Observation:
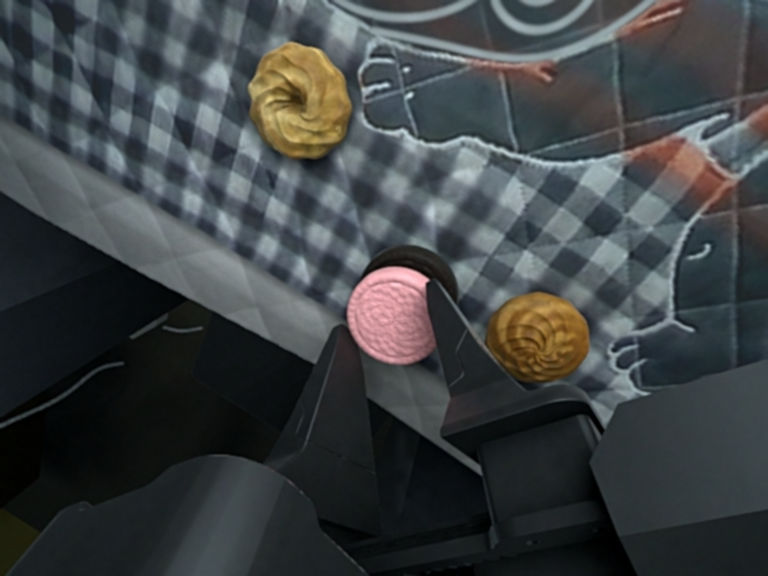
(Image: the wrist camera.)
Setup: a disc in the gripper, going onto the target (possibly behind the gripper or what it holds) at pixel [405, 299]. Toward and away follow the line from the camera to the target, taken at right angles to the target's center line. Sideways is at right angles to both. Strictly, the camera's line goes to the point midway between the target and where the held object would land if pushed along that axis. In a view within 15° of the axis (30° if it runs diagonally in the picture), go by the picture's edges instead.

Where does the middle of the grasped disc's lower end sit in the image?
(398,312)

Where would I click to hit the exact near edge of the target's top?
(426,257)

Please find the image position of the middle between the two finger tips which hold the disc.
(385,312)

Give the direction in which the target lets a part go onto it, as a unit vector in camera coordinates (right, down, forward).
[0.26, -0.40, 0.88]

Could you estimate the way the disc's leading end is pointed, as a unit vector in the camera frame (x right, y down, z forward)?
[0.24, -0.32, 0.92]

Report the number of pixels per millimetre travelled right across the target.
2.4

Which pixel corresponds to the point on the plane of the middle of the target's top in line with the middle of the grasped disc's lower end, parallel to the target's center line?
(399,309)

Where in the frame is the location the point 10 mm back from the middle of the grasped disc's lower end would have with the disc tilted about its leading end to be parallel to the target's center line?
(392,323)

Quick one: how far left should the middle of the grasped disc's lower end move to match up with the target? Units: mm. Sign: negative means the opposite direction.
0

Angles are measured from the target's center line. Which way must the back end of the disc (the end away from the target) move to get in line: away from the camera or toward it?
Away from the camera

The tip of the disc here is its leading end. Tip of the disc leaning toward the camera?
No

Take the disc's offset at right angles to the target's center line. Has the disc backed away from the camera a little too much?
Yes

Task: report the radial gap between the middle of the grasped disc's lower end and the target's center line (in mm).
5 mm
